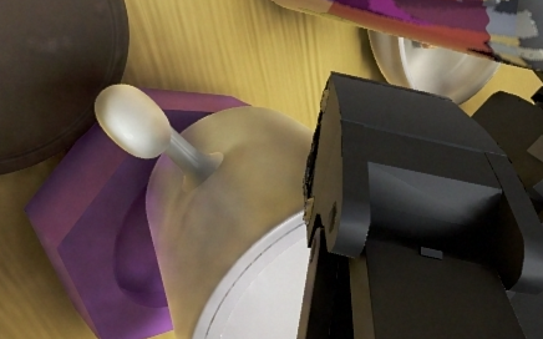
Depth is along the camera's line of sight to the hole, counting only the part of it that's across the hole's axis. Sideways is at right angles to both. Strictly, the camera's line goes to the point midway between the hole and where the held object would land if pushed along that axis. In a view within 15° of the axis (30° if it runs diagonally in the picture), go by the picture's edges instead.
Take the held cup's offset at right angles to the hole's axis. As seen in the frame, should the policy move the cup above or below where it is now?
Below
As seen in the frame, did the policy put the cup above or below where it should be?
Above
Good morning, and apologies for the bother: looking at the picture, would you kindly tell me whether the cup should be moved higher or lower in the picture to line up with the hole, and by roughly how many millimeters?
Lower, by 24.0 mm
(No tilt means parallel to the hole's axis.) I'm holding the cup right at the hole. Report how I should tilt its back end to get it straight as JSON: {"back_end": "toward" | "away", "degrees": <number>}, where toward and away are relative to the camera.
{"back_end": "away", "degrees": 18}
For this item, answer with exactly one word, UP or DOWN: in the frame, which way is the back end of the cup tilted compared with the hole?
DOWN
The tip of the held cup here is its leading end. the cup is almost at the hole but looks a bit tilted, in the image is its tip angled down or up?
its tip is angled up.
